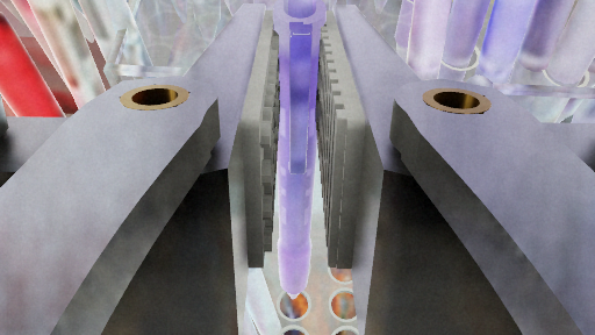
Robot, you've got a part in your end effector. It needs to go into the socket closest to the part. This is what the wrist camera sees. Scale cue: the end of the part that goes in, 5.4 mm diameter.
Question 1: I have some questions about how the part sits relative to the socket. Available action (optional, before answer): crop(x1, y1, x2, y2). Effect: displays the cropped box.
crop(240, 215, 360, 335)
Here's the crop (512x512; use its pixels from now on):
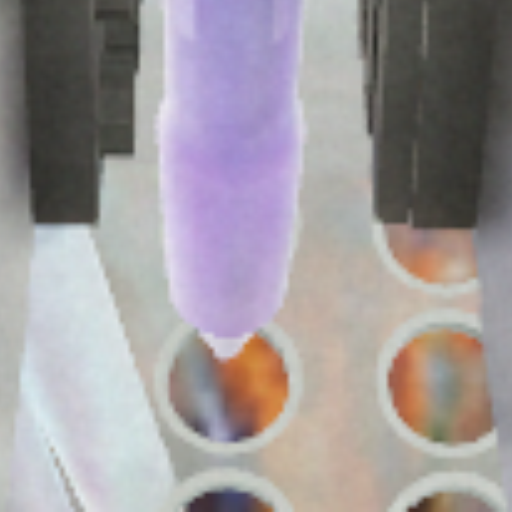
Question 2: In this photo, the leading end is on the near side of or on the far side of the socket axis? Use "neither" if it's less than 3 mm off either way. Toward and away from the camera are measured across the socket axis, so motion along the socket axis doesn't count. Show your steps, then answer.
Leading end at x=226, y=353, socket at x=228, y=379
Gap along the axis ≈ 0.7 mm
Pushed straight in, it lands at x=226, y=356
Its miss has a component of 22.9 px to the far side
Scale that way ≈ 10.72 px/mm
Offset = 22.9 / 10.72 = 2.1 mm
Final answer: neither
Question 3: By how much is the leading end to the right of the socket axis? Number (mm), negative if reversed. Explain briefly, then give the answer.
Leading end at x=226, y=353, socket at x=228, y=379
Gap along the axis ≈ 0.7 mm
Pushed straight in, it lands at x=226, y=356
Its miss has a component of 2.7 px left
Scale that way ≈ 10.75 px/mm
Offset = 2.7 / 10.75 = 0.3 mm
Final answer: -0.3
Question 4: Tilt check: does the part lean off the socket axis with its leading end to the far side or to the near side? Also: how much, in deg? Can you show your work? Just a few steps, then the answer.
If it were straight, the part would be seen about 16° from end-on
It's seen about 23° from end-on
Its upper end leans 23 - 16 = 7° to the far side, so its leading end points to the near side
Final answer: 7 degrees to the near side
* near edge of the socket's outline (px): x=227, y=442
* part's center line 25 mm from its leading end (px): x=228, y=235
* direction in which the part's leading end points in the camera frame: [-0.02, 0.61, 0.79]
